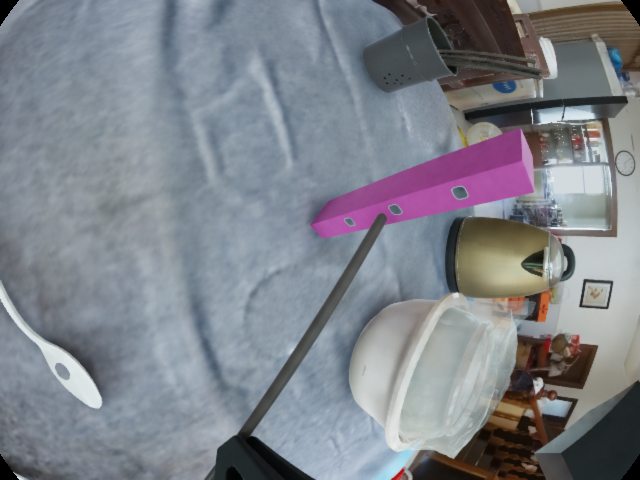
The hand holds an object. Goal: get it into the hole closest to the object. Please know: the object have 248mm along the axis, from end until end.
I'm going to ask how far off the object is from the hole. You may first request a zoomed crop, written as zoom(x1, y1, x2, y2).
zoom(340, 140, 440, 240)
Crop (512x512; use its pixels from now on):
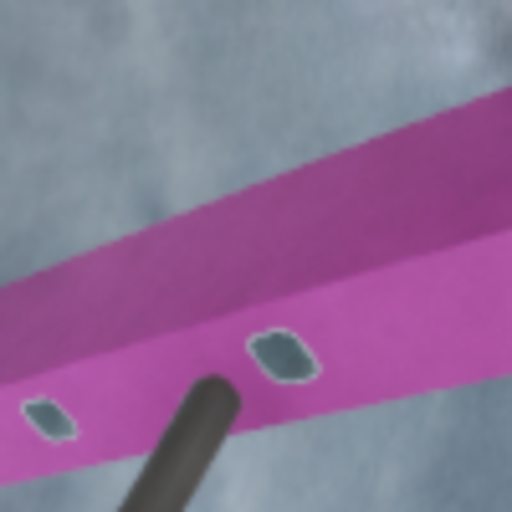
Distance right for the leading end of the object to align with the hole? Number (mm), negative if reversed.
+4.6
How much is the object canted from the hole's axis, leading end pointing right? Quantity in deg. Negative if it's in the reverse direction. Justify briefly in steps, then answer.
Leading end at [220, 390]
10 mm back along its center line: [184, 452]
If it were straight, that would be at [183, 452]
The difference has a component of 0.8 px right
At about 9.01 px/mm, that's 0.8 / 9.01 = 0.1 mm
Its tail end leans asin(0.1 / 10) = 1° that way, so its leading end points left
Answer: -1
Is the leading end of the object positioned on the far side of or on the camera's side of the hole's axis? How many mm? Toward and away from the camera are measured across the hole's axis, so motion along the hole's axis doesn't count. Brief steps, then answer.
Leading end at [220, 390], hole at [283, 357]
Gap along the axis ≈ 10.9 mm
Pushed straight in, it lands at [256, 327]
Its miss has a component of 12.0 px towards the camera
Scale that way ≈ 5.34 px/mm
Offset = 12.0 / 5.34 = 2.2 mm
Answer: camera's side, 2.2 mm
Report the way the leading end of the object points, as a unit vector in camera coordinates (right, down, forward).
[0.52, -0.74, 0.43]
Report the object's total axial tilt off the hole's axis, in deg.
1°
